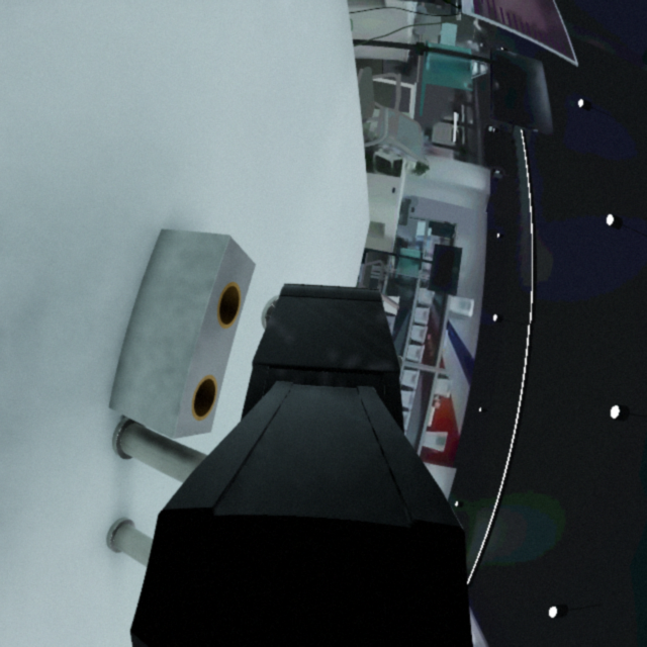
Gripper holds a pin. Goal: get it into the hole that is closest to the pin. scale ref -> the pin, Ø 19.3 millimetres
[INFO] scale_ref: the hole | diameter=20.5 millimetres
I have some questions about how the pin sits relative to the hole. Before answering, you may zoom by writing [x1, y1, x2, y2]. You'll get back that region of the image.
[170, 230, 320, 380]
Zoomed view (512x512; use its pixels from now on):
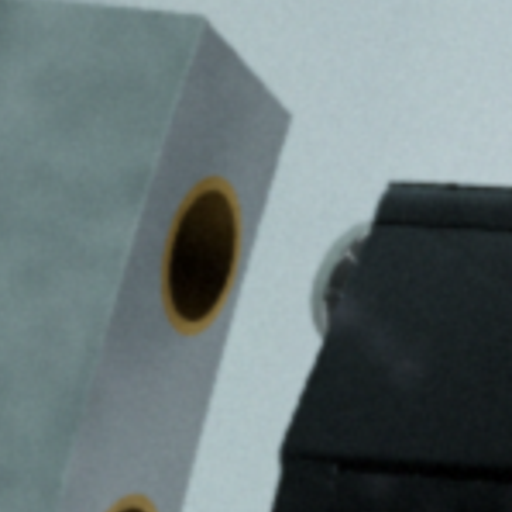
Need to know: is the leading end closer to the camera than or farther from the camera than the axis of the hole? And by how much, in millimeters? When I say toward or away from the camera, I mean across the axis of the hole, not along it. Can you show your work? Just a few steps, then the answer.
Leading end at x=364, y=285, hole at x=203, y=256
Gap along the axis ≈ 30.2 mm
Pushed straight in, it lands at x=177, y=246
Its miss has a component of 27.5 px closer to the camera
Scale that way ≈ 3.16 px/mm
Offset = 27.5 / 3.16 = 8.7 mm
=> 8.7 mm closer
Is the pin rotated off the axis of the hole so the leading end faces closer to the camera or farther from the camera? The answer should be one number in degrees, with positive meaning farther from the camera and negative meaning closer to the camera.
26
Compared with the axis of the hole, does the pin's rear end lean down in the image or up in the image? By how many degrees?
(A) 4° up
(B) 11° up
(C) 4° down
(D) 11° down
D
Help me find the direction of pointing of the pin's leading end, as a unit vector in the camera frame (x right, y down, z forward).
[-0.73, -0.35, 0.59]
